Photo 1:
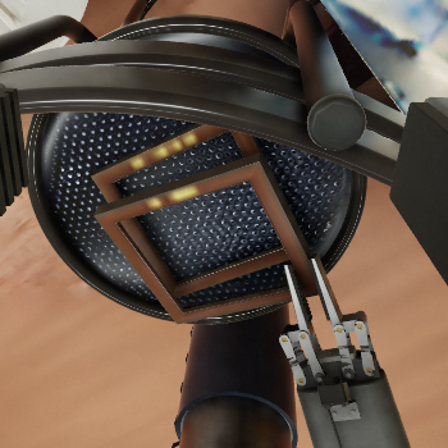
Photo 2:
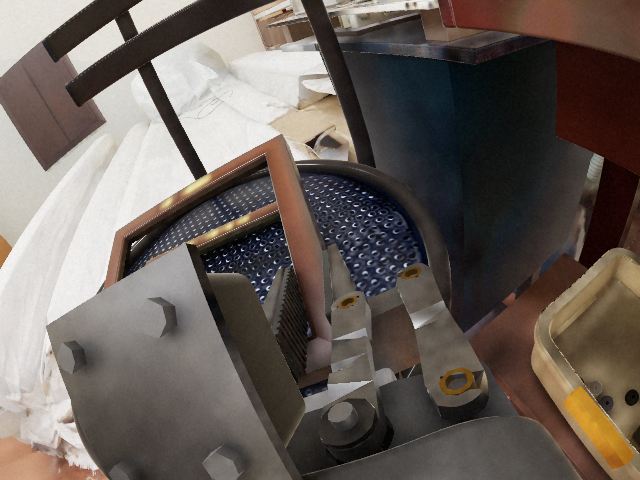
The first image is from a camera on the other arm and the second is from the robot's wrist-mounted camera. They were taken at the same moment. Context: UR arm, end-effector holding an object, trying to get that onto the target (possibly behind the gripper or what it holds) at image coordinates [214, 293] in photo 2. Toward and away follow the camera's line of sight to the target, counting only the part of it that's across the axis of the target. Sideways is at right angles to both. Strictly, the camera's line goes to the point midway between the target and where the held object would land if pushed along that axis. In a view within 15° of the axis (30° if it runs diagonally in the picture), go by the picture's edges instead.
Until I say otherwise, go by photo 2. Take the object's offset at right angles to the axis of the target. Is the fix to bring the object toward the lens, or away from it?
Away from the lens, 22.9 mm.
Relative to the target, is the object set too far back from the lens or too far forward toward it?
Too far forward toward the lens, 22.9 mm.
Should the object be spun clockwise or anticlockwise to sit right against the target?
anticlockwise
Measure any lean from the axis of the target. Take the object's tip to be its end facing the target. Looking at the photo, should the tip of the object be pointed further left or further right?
It should be pointed further left.
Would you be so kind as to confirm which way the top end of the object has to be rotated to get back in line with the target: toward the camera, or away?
Away
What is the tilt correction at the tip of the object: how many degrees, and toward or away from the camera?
6° toward the camera
